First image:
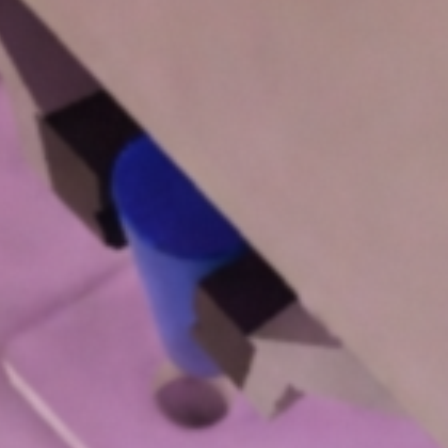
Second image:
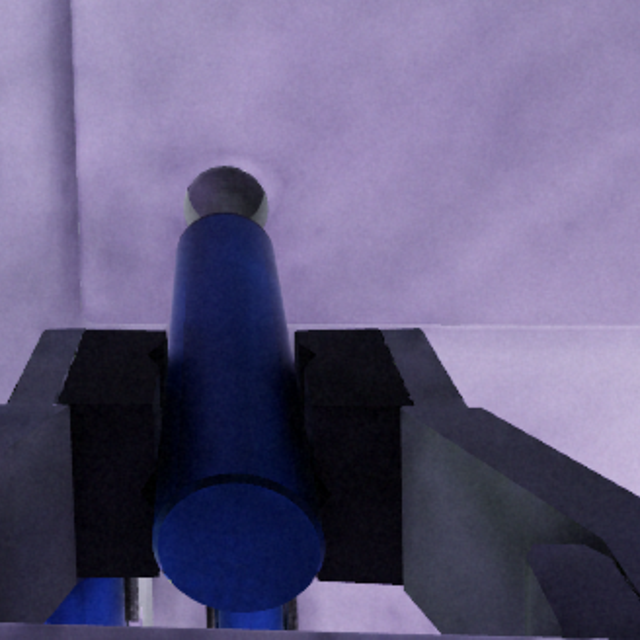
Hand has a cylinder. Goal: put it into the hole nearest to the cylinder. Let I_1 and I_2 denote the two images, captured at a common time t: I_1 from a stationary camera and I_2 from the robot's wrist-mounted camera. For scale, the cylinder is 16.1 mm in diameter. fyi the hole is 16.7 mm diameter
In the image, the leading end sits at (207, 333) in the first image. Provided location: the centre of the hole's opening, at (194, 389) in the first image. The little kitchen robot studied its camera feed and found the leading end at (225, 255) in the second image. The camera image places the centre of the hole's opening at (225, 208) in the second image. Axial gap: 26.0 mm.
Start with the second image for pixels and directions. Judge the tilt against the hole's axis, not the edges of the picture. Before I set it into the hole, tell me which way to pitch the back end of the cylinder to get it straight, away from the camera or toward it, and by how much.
Toward the camera by 10°

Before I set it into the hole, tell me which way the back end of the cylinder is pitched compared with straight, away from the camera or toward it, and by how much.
Away from the camera by 10°
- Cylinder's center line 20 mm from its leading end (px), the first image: (202, 290)
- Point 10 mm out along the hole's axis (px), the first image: (198, 371)
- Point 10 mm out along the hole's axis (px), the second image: (225, 224)
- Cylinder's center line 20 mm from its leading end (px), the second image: (228, 338)
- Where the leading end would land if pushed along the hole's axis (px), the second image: (225, 205)
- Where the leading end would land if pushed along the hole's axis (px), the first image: (196, 387)
